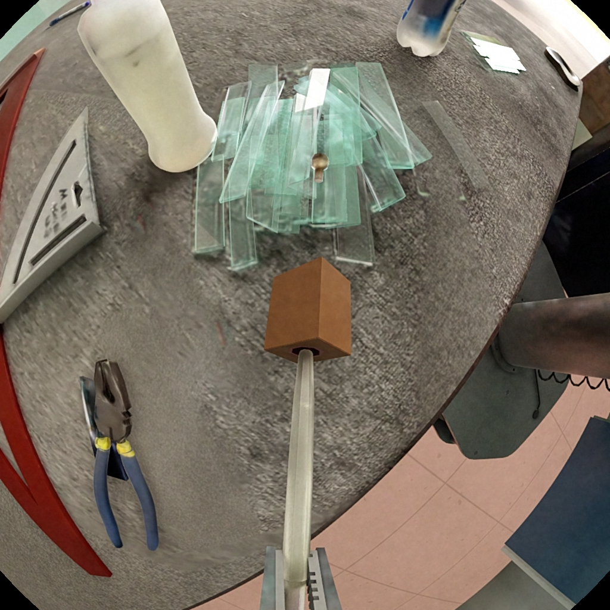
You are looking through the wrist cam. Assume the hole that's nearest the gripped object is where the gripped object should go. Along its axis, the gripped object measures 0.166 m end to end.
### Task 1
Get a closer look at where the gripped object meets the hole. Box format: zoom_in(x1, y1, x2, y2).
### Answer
zoom_in(270, 320, 380, 430)
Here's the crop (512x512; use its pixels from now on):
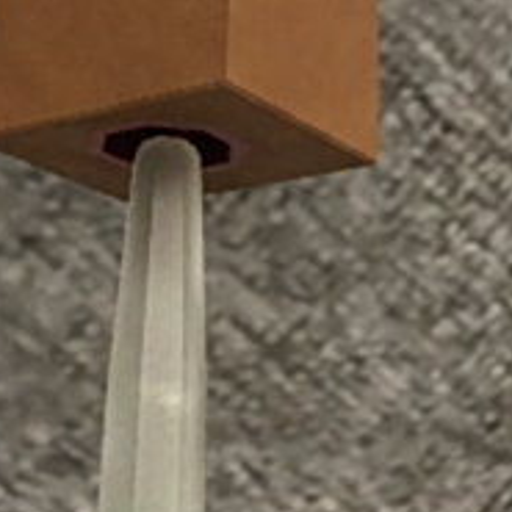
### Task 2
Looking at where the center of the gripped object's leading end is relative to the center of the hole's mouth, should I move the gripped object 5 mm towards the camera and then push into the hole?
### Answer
No. That move goes the wrong way. Tilt the gripped object's rear end 10 degrees away from the camera, pivoting on its leading end. Move the gripped object 5 mm away from the camera. Then slide it straight in.
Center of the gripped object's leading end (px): (167, 149)
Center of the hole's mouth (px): (168, 149)
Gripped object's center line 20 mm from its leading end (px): (159, 318)
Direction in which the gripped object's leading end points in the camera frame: [0.04, -0.78, 0.62]
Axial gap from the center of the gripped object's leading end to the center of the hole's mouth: 2 mm
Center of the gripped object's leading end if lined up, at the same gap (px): (167, 163)
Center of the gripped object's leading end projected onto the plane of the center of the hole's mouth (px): (168, 135)
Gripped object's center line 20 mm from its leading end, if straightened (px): (155, 327)
